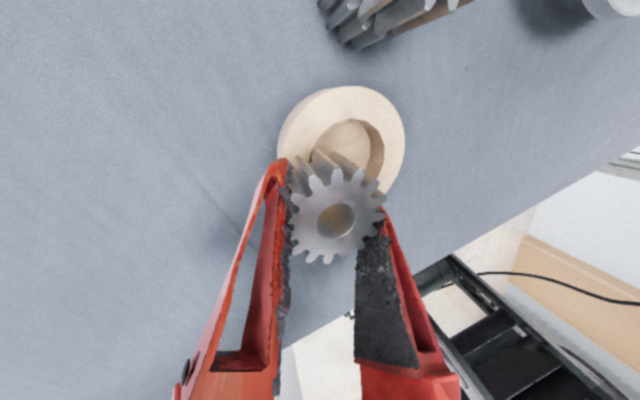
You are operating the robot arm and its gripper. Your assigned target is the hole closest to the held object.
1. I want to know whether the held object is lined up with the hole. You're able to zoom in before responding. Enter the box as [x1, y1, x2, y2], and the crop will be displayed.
[160, 20, 400, 260]
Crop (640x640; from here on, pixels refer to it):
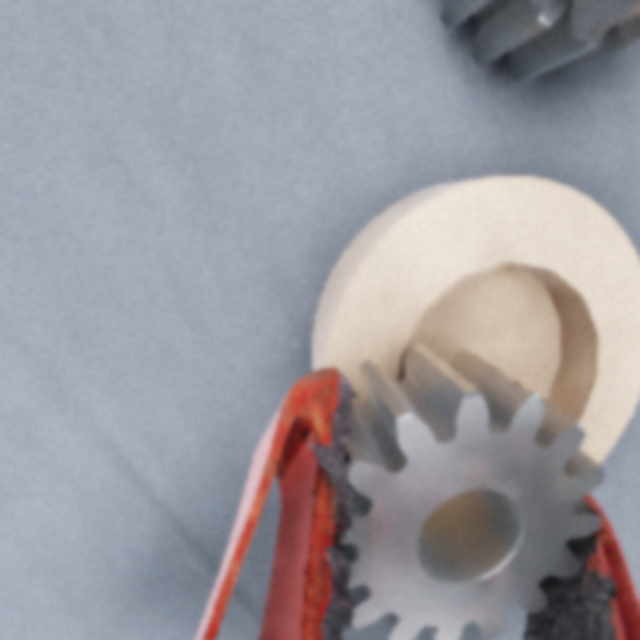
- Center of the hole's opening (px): (503,381)
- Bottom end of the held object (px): (421,461)
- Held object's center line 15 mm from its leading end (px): (448,502)
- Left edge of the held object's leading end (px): (301,477)
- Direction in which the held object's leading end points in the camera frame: [-0.28, -0.46, 0.84]
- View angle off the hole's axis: 31°
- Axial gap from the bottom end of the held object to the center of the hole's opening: 12.3 mm
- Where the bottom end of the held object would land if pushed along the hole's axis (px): (403,435)
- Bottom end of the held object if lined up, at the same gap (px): (532,400)
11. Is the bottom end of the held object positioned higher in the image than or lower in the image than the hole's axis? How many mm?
9.2 mm lower
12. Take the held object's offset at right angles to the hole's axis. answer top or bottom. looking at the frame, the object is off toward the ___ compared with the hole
bottom
